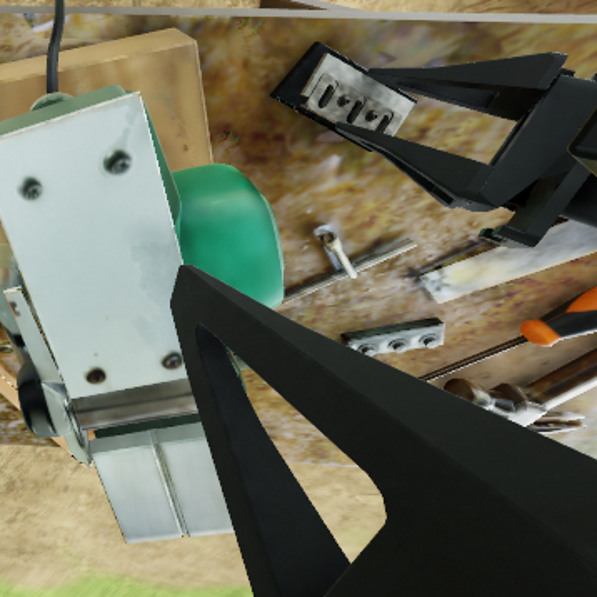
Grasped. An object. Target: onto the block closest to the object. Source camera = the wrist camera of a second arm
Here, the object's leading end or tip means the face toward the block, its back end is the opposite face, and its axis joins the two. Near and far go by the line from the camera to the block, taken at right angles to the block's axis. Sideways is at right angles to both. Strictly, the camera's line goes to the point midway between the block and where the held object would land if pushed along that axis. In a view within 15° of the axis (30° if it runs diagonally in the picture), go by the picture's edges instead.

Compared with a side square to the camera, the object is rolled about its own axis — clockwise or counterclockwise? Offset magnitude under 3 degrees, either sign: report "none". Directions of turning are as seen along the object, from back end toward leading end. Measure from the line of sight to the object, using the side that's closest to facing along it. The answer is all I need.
clockwise
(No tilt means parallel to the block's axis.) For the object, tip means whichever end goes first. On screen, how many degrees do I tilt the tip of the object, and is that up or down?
15.7°, up
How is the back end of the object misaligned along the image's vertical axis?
Tilted up
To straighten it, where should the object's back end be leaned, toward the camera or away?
It should be leaned toward the camera.
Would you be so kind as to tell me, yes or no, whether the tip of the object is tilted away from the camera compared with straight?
No
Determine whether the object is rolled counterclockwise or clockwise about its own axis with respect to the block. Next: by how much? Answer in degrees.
0.5 degrees counterclockwise
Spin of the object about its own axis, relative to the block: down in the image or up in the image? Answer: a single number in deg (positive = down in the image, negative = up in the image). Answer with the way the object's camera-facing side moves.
0.5
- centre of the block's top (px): (345, 99)
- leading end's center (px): (354, 102)
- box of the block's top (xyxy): [272, 42, 420, 150]
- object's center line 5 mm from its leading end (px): (361, 103)
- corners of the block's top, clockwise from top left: (319, 42), (420, 98), (368, 150), (272, 99)
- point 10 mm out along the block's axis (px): (355, 104)
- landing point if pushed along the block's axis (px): (346, 98)
